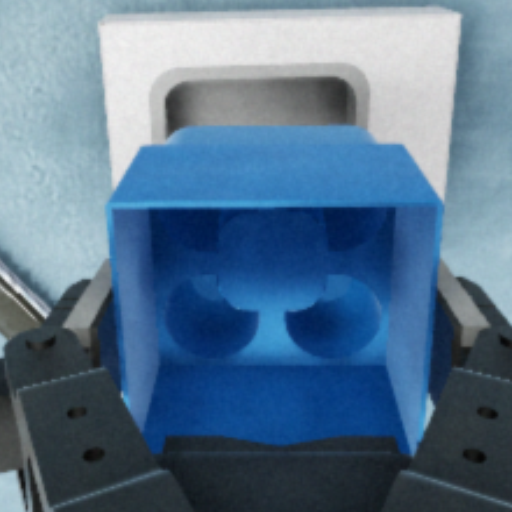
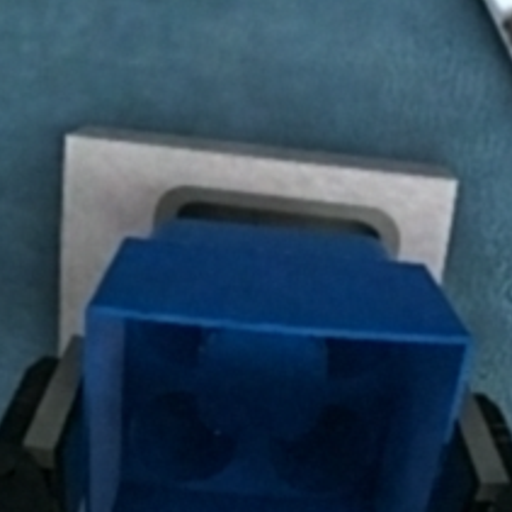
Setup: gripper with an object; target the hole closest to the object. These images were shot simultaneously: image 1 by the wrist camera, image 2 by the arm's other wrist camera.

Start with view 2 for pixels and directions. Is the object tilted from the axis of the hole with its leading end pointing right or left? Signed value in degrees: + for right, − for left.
-6
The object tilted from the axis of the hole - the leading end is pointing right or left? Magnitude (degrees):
left, 6 deg
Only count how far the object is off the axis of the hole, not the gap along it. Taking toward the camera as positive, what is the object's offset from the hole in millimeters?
5.3 mm
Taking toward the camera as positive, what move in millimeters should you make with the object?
-5.3 mm
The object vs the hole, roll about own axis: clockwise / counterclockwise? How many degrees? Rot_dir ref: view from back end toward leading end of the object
0 deg
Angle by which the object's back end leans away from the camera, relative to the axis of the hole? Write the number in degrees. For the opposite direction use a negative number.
0
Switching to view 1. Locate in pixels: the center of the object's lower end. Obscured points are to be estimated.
(271, 226)
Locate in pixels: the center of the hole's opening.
(261, 170)
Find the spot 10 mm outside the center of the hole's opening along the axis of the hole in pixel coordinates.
(264, 181)
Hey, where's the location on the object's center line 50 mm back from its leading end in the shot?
(273, 326)
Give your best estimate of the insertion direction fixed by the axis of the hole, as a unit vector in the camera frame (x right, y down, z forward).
[-0.08, -0.33, 0.94]
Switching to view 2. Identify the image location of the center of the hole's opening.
(266, 313)
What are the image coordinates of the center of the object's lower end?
(260, 341)
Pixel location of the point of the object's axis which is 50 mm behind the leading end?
(262, 461)
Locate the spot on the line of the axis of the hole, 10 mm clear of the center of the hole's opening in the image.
(263, 327)
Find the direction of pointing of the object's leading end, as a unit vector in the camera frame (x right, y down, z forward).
[0.01, -0.18, 0.98]
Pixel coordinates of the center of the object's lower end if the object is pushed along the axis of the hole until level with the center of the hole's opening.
(269, 296)
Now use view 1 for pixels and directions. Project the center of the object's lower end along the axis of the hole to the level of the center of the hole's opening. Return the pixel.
(260, 185)
